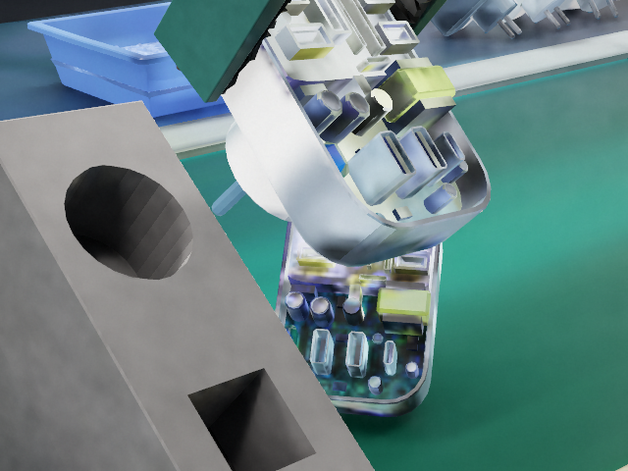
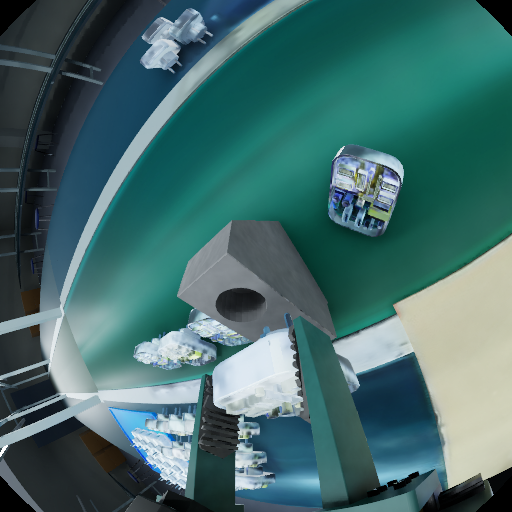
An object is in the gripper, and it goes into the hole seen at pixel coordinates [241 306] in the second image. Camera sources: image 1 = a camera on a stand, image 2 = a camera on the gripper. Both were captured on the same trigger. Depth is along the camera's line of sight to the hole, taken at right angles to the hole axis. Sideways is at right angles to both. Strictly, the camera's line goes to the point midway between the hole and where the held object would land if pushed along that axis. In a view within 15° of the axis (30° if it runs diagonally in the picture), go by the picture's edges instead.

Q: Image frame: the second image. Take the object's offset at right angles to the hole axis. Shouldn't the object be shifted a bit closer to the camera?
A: No
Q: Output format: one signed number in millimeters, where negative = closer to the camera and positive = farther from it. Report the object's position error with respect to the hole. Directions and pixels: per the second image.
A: -4.8
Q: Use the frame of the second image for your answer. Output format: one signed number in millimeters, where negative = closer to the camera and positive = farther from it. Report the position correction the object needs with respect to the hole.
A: 4.8
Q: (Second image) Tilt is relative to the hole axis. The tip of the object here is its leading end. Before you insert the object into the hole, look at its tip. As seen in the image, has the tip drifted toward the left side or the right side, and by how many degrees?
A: The left side, 6.4 degrees
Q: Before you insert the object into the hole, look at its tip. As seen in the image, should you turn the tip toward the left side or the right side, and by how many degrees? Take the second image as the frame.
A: The right side, 6.4 degrees
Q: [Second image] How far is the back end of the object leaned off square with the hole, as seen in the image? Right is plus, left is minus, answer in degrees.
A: 6.4°
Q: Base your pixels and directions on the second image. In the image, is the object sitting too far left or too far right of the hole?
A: Right
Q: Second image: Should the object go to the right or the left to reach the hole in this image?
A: The left
